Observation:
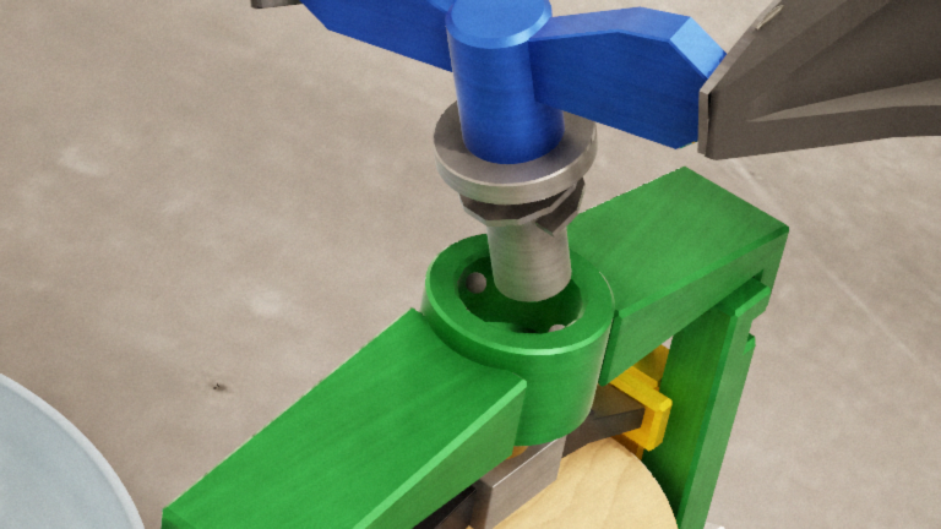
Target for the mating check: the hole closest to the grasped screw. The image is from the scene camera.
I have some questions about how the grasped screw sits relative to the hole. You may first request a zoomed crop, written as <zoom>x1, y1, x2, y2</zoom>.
<zoom>310, 109, 730, 529</zoom>
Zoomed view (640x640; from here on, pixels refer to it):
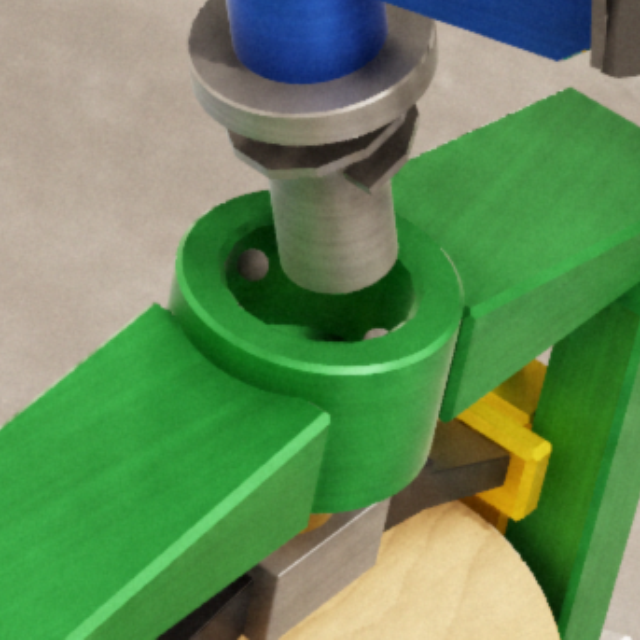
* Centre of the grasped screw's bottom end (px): (340, 263)
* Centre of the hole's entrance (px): (321, 275)
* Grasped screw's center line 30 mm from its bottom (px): (310, 35)
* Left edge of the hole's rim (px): (224, 255)
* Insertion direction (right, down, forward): [-0.14, 0.78, 0.61]
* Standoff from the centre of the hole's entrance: 4.1 mm
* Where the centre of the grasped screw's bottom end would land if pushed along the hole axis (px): (333, 294)
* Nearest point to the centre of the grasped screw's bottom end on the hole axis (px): (327, 244)
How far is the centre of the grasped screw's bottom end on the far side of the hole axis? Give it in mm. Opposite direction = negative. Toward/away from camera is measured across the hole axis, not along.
-2.7
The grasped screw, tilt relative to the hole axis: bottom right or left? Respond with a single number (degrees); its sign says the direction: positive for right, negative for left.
13.8
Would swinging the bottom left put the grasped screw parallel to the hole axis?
Yes
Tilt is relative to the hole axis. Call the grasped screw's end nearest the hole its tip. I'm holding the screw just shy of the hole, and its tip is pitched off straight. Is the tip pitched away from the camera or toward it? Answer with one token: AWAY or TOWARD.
AWAY
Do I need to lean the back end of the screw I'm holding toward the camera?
No.
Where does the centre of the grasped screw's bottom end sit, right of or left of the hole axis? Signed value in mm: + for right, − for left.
1.6
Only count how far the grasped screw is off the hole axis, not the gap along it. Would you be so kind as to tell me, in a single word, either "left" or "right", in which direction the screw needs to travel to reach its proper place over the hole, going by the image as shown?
left
